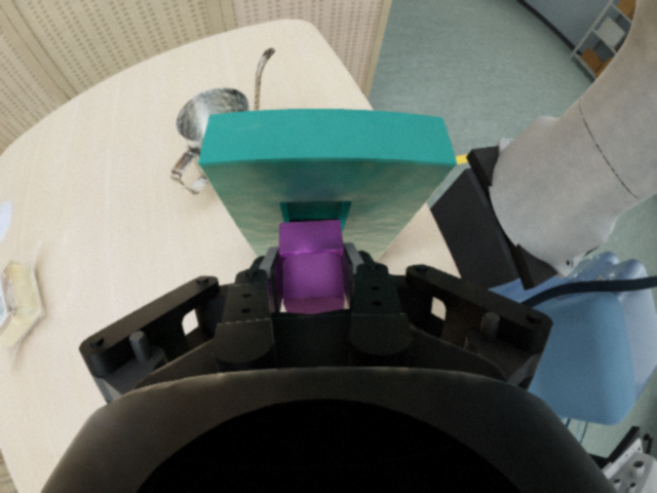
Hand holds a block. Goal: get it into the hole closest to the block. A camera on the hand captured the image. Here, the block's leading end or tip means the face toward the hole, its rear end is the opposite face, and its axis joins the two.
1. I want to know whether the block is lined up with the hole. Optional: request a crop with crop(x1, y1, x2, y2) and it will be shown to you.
crop(210, 160, 400, 350)
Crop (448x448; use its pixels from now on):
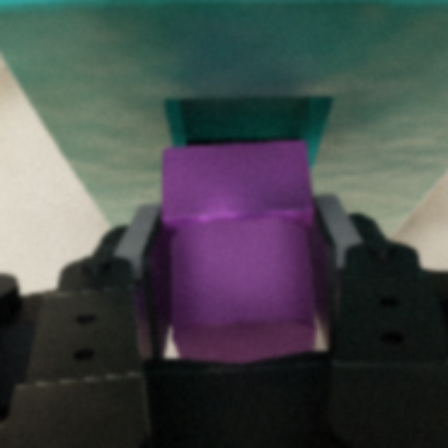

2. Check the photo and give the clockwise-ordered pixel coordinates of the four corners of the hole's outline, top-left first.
(162, 98), (334, 96), (303, 197), (185, 199)

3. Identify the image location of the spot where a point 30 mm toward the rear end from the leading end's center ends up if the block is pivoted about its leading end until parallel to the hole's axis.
(242, 339)

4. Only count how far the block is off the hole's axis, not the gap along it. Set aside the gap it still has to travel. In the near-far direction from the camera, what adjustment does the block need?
Move it nearer the camera.

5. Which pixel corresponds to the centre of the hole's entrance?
(246, 157)

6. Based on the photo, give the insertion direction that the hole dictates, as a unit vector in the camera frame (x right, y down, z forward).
[-0.04, -0.95, 0.30]

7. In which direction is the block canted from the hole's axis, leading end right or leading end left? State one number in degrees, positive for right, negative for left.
-1

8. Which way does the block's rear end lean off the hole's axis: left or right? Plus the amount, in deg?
right, 1 degree

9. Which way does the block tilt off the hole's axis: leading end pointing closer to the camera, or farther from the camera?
farther

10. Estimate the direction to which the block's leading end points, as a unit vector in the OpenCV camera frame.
[-0.07, -0.85, 0.52]

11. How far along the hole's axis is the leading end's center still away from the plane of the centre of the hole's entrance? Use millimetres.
15.4 mm

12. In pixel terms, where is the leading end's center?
(239, 219)

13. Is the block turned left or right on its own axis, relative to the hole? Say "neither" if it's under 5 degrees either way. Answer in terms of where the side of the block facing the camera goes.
neither

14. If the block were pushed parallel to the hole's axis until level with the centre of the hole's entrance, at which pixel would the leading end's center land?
(237, 161)

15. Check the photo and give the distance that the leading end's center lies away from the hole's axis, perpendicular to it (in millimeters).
3.5 mm
